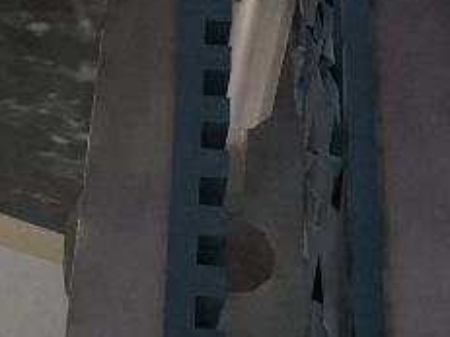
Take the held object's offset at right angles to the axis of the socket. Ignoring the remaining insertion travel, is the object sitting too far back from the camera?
Yes.
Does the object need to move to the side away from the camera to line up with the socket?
No
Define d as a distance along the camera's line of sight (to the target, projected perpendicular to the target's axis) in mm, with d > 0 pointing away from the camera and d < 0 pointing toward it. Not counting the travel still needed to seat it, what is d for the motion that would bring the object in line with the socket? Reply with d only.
-7.1
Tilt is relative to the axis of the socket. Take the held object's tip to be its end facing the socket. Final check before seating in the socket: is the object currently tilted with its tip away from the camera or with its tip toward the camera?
It is tilted with its tip 4° toward the camera.
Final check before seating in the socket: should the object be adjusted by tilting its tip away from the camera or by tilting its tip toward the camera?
It should be adjusted by tilting its tip 4° away from the camera.
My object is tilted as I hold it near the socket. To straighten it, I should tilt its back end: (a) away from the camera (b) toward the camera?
b
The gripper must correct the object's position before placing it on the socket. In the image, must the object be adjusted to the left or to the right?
To the right
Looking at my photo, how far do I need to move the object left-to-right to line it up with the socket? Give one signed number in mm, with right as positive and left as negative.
+4.1 mm
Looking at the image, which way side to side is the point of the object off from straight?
Right
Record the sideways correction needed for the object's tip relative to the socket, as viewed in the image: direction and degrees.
Left, 2°
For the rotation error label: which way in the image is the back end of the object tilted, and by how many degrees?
Left, 2°
